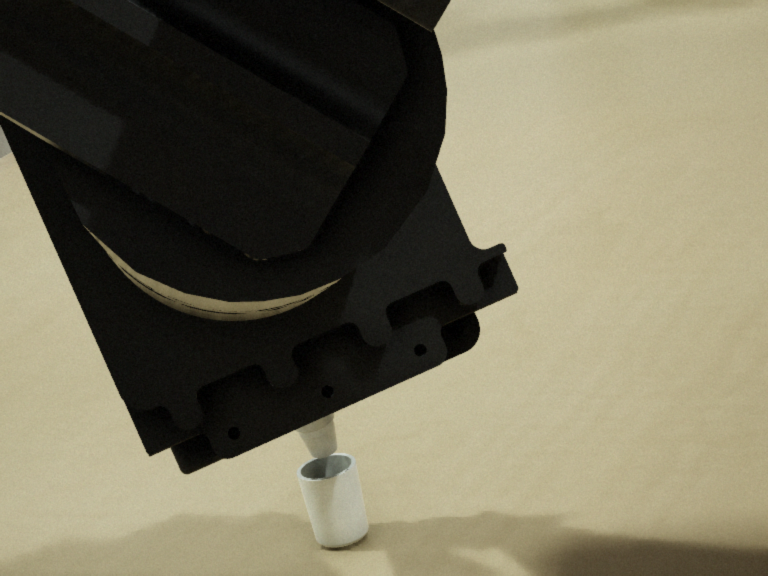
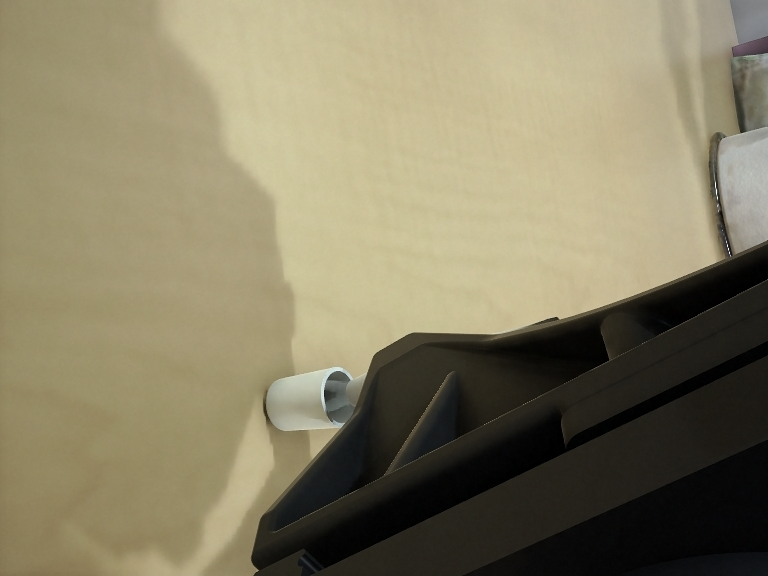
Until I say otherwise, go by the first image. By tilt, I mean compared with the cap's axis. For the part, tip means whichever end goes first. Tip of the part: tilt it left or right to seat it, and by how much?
Left by 5°

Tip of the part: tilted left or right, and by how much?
Right by 5°

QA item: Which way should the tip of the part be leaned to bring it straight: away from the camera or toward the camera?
The tip should be leaned 3° toward the camera.

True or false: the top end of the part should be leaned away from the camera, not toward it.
True

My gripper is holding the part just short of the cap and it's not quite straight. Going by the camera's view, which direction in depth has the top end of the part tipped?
Toward the camera

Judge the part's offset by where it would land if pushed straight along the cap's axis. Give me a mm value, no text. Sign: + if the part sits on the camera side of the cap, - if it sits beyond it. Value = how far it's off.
-1.5
